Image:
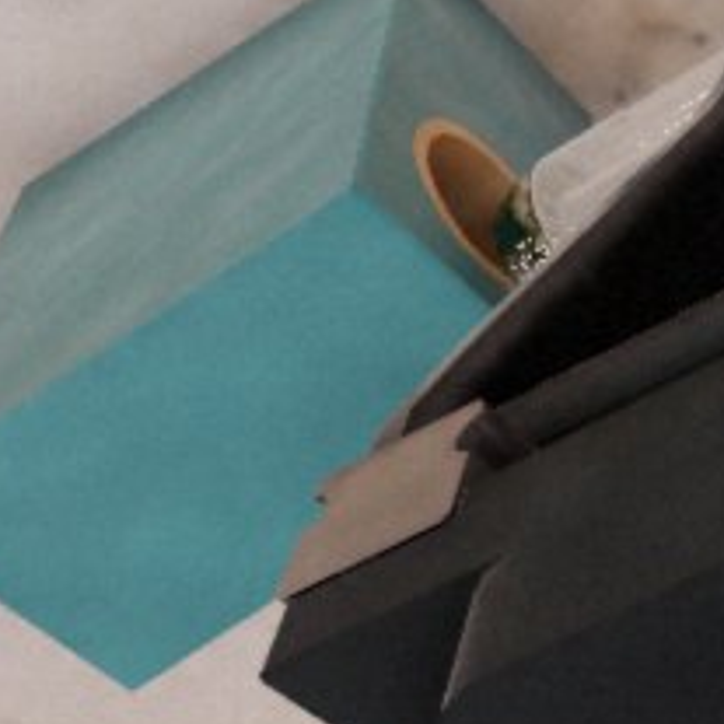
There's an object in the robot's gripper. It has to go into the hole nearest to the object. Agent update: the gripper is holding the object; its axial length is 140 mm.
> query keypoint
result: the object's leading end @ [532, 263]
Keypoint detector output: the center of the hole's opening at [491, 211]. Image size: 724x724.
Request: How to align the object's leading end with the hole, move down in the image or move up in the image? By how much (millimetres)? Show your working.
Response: Leading end at [532, 263], hole at [491, 211]
Gap along the axis ≈ 2.4 mm
Pushed straight in, it lands at [508, 278]
Its miss has a component of 65.3 px down in the image
Scale that way ≈ 11.53 px/mm
Offset = 65.3 / 11.53 = 5.7 mm
Answer: up, 5.7 mm
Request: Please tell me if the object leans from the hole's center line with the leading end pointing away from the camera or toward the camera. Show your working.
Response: If it were straight, the object would be seen about 68° from end-on
It's seen about 62° from end-on
Its rear end leans 68 - 62 = 6° toward the camera, so its leading end points away from the camera
Answer: away
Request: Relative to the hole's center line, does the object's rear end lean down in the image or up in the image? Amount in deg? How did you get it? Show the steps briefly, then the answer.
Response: Leading end at [532, 263]
10 mm back along its center line: [626, 205]
If it were straight, that would be at [628, 200]
The difference has a component of 3.3 px down in the image
At about 11.72 px/mm, that's 3.3 / 11.72 = 0.3 mm
Its rear end leans asin(0.3 / 10) = 2° that way, so its leading end points up in the image
Answer: down, 2°
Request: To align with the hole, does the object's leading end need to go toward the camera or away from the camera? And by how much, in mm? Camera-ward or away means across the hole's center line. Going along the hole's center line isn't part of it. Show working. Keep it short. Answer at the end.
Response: Leading end at [532, 263], hole at [491, 211]
Gap along the axis ≈ 2.4 mm
Pushed straight in, it lands at [508, 278]
Its miss has a component of 24.6 px toward the camera
Scale that way ≈ 4.59 px/mm
Offset = 24.6 / 4.59 = 5.4 mm
Answer: away, 5.4 mm
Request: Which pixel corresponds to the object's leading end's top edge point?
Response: [490, 202]
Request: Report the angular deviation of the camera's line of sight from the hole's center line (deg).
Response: 68°
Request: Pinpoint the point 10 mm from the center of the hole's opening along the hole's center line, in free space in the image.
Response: [584, 150]
